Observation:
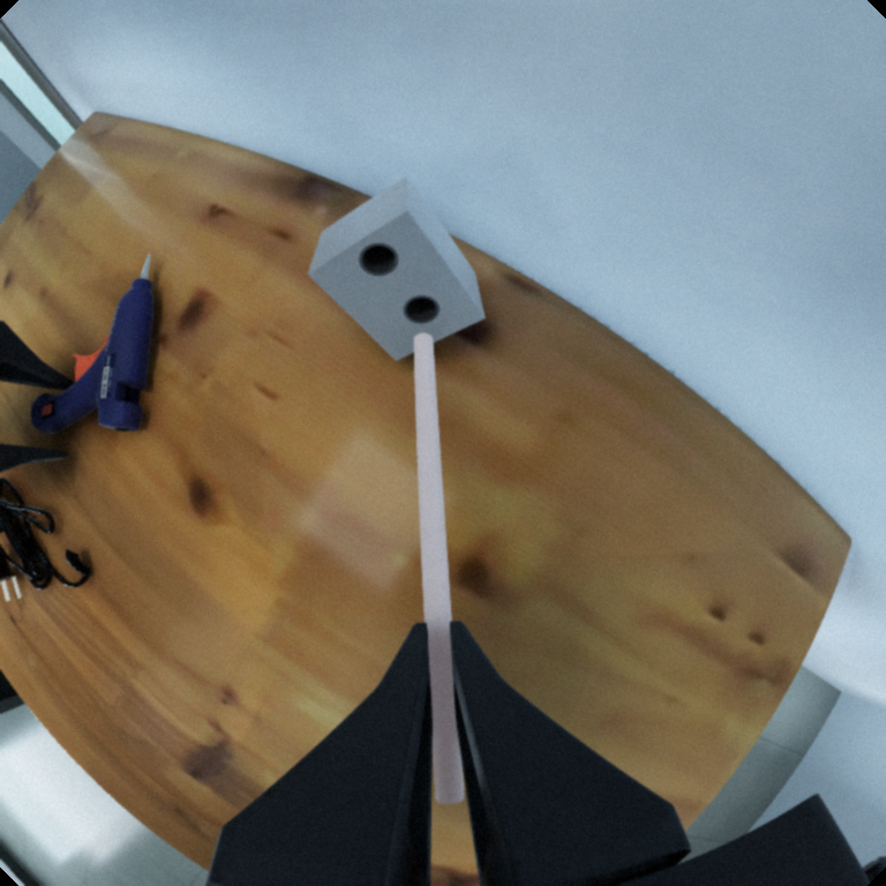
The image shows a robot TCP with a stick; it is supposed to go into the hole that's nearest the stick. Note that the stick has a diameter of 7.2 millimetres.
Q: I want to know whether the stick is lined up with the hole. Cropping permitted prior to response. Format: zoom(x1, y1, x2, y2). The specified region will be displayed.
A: zoom(340, 240, 500, 400)
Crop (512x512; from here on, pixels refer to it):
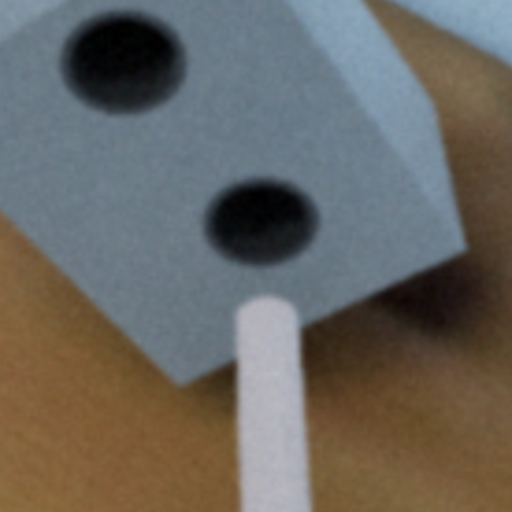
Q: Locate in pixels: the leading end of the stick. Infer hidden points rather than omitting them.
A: (266, 315)
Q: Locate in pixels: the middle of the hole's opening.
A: (261, 223)
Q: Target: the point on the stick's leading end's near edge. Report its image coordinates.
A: (265, 294)
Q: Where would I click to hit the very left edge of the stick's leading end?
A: (235, 317)
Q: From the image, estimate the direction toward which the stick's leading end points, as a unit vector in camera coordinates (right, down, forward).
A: [-0.06, -0.86, 0.51]
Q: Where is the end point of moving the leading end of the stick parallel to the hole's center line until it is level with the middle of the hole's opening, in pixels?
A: (259, 179)
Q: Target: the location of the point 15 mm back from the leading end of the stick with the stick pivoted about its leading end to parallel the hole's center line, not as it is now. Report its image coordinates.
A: (271, 405)
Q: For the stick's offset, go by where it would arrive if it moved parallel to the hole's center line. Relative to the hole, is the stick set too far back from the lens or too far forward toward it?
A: Too far forward toward the lens, 8 mm.
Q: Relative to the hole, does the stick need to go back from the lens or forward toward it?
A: Back from the lens, 8 mm.
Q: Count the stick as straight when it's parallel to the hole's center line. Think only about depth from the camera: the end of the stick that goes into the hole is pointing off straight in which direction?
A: Toward the camera
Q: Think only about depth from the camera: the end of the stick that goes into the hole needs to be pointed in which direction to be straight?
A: Away from the camera
